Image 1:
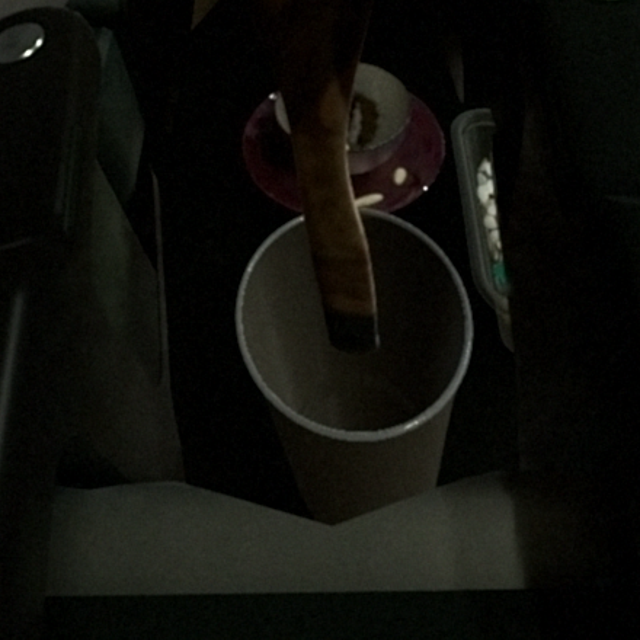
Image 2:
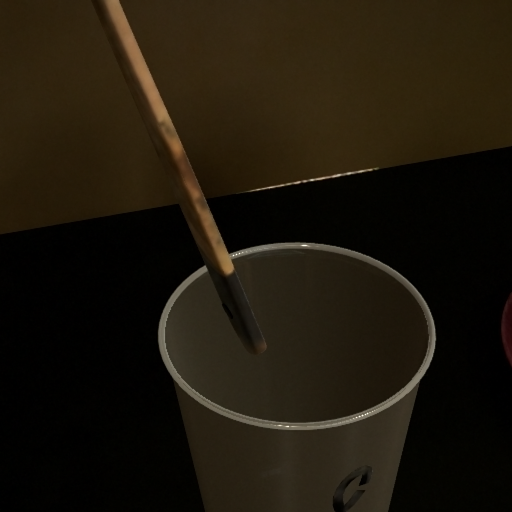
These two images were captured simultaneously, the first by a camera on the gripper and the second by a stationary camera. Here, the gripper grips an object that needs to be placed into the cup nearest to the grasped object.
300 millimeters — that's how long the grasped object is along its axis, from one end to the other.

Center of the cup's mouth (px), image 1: (349, 301)
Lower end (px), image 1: (357, 347)
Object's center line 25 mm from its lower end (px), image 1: (355, 325)
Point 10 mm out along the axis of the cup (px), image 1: (348, 285)
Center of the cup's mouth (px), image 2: (296, 324)
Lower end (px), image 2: (254, 346)
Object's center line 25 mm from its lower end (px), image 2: (235, 299)
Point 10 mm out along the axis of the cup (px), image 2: (296, 302)
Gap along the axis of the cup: 0.8 mm
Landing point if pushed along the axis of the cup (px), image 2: (254, 348)
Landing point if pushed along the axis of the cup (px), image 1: (357, 348)
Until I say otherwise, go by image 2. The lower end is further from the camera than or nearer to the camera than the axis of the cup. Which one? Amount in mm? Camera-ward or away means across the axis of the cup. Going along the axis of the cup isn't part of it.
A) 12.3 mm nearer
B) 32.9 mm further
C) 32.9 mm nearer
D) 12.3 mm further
A
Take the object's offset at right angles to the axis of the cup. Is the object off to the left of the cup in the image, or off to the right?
It's off to the left.
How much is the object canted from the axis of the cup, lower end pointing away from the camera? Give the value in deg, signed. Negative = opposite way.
9
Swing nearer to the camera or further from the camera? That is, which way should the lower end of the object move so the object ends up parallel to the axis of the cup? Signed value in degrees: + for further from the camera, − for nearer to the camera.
-9
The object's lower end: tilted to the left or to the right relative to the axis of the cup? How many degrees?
Right, 13°
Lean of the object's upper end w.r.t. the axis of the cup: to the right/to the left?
Left
